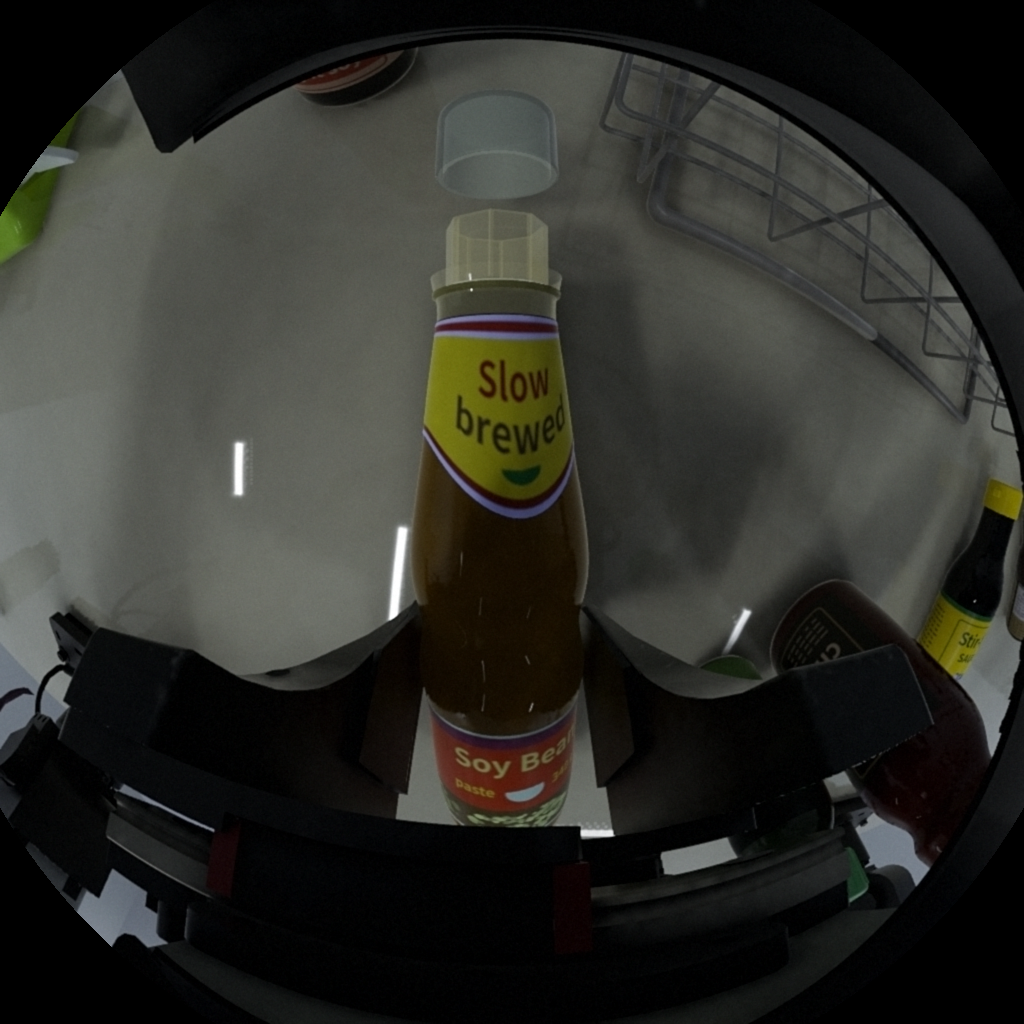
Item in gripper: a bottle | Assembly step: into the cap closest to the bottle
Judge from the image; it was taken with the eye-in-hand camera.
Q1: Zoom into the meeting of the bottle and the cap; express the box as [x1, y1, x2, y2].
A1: [250, 100, 680, 530]
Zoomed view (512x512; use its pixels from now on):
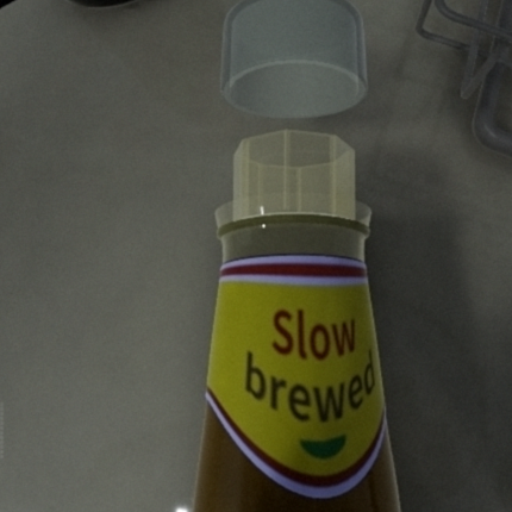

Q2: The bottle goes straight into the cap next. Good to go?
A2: No. Move the bottle 2.9 mm towards the camera. Then guide it straight in.
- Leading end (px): (293, 151)
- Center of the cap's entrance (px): (293, 92)
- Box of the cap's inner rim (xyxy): [230, 63, 358, 115]
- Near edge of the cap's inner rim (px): (293, 62)
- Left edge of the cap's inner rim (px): (229, 95)
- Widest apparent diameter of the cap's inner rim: 128 px
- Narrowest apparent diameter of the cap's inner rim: 52 px
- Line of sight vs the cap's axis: 63°
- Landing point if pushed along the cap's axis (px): (293, 97)
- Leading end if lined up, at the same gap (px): (294, 146)
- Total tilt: 1°
